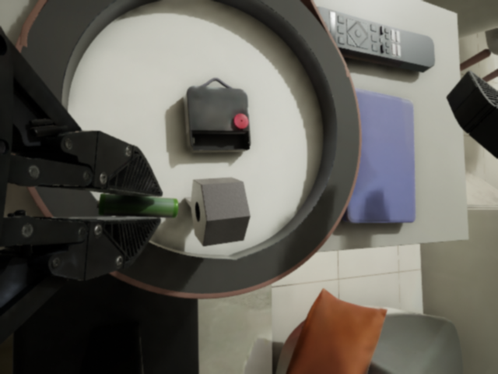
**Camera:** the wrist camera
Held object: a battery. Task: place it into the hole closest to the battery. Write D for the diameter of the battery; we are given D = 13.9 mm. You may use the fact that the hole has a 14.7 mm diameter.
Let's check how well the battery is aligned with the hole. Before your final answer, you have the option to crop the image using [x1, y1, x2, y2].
[100, 130, 220, 250]
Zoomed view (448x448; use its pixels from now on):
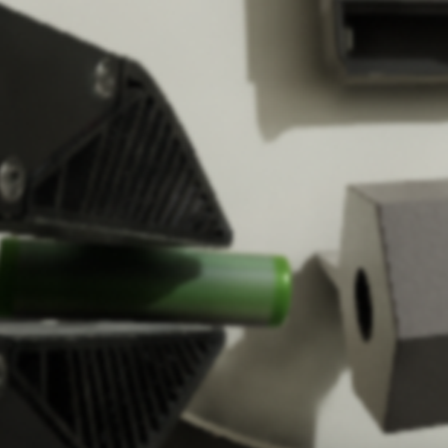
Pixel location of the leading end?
(285, 291)
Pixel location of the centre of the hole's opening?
(363, 305)
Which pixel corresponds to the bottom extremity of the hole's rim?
(366, 342)
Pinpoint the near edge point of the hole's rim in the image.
(371, 304)
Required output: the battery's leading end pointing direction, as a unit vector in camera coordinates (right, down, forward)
[0.90, 0.09, 0.44]
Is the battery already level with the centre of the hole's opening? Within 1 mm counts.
No
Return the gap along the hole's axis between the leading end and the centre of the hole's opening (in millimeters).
15
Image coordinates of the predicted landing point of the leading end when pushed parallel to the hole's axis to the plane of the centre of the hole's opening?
(361, 284)
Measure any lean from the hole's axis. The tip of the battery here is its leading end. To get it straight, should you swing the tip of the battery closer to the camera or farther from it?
closer
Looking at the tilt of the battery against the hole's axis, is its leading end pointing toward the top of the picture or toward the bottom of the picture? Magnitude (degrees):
8.5 deg down
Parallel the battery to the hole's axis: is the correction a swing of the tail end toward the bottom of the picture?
Yes
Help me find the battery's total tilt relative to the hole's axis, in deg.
9.5
